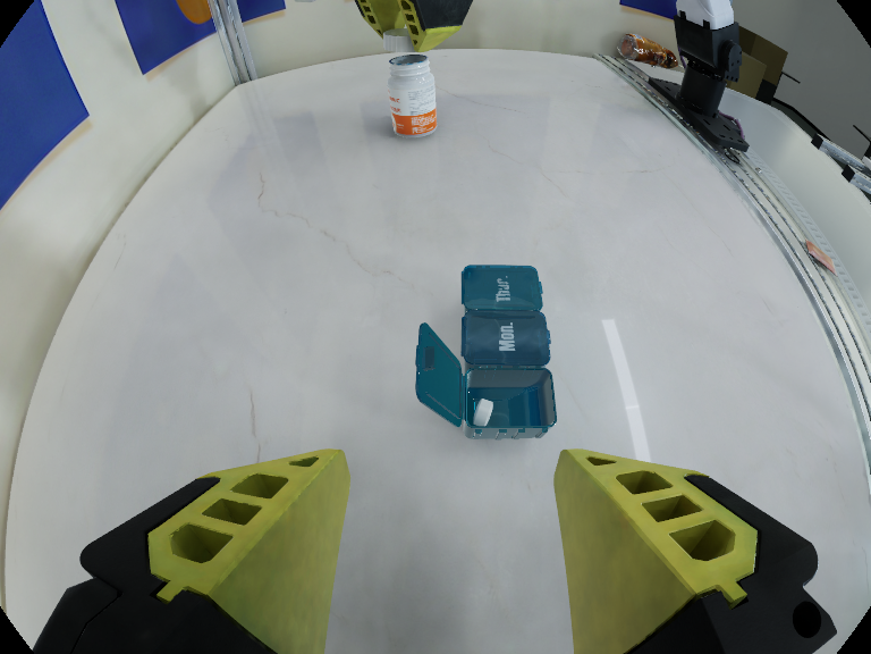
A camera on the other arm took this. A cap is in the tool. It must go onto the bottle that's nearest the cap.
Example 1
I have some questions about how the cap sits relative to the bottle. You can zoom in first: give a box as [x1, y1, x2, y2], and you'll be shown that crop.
[340, 0, 460, 120]
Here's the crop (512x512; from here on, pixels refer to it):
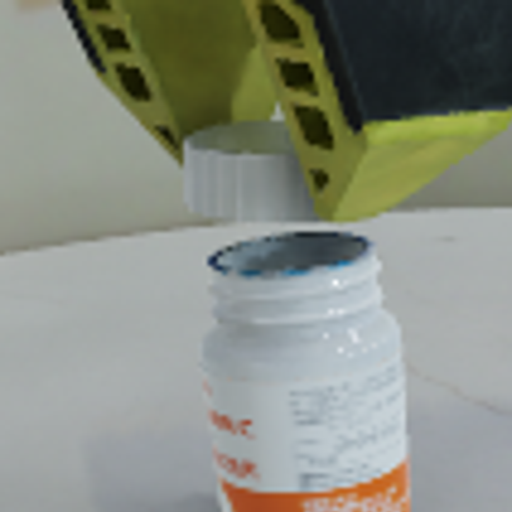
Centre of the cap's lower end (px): (285, 200)
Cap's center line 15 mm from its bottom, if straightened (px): (279, 136)

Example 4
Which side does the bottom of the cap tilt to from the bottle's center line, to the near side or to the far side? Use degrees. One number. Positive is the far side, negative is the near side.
2
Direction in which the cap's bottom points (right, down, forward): [-0.05, 0.51, 0.86]
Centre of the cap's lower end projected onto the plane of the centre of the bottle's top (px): (290, 249)

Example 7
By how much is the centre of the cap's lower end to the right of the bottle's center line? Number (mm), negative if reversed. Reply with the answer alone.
-0.1

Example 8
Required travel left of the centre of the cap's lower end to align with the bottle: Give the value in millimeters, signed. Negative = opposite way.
-0.1

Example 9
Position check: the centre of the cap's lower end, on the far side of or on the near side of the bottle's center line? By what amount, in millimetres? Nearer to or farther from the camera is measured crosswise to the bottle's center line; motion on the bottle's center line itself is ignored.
Hard to tell from this view: somewhere between 14.0 mm to the near side and 5.0 mm to the far side. A closer look or another angle would help.

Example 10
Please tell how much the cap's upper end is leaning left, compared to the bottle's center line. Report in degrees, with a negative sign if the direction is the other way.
-6

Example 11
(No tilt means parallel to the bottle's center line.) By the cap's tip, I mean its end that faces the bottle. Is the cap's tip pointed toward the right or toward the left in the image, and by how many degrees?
Toward the left, 6°
